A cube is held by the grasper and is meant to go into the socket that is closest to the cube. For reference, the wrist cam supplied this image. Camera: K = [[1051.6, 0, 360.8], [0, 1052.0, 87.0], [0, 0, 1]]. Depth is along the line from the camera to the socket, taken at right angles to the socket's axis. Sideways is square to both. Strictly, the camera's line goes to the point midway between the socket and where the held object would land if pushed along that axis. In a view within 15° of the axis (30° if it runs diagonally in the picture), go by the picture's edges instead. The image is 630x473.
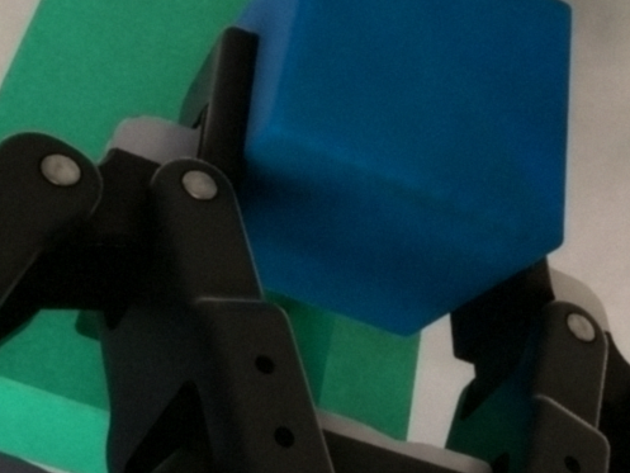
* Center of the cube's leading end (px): (312, 183)
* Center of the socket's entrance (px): (229, 259)
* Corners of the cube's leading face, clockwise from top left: (223, 35), (435, 125), (408, 341), (159, 254)
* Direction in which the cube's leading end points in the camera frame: [-0.46, 0.47, 0.76]
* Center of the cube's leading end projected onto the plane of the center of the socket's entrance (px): (247, 243)

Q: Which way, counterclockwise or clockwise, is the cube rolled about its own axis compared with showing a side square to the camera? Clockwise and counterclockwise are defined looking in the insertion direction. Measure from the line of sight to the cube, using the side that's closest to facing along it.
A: Counterclockwise

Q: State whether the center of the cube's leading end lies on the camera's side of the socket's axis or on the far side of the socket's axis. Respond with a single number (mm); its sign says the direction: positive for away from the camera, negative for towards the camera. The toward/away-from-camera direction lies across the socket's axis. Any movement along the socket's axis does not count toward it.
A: +5.8

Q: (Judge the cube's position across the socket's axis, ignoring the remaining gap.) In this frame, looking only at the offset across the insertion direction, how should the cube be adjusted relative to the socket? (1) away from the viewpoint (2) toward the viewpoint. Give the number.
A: 2

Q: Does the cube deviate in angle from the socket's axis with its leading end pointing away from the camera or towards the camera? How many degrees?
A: Away, 1°

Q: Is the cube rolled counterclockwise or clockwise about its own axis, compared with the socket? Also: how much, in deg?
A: Counterclockwise, 1°
